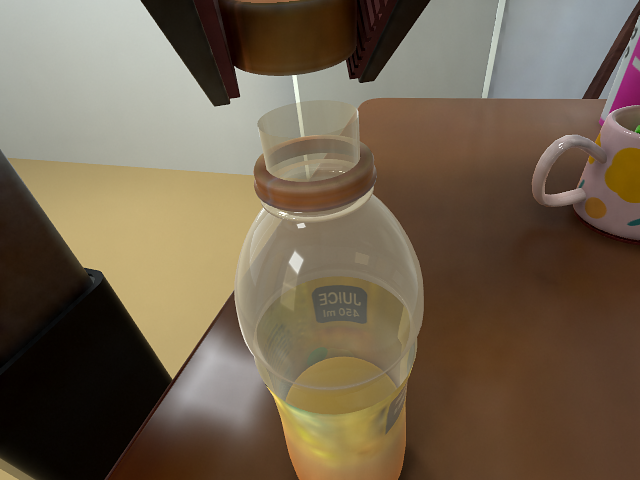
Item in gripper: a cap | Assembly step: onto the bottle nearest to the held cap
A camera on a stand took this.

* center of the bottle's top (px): (312, 157)
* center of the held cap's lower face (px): (292, 48)
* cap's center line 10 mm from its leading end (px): (287, 2)
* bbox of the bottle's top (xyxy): [253, 133, 373, 189]
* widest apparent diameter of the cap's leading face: 128 px
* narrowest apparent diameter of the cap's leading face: 48 px
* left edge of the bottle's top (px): (252, 165)
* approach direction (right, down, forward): [0.10, 0.78, 0.62]
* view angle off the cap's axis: 71°
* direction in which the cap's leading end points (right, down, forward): [0.06, 0.67, 0.74]
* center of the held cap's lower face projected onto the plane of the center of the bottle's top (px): (304, 144)

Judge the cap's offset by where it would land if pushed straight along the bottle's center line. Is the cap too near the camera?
No

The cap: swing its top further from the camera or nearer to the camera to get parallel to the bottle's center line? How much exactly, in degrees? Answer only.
9° further

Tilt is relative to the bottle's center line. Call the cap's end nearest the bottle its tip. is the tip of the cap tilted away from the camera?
yes

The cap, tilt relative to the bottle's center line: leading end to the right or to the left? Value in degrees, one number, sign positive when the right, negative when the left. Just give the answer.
-1
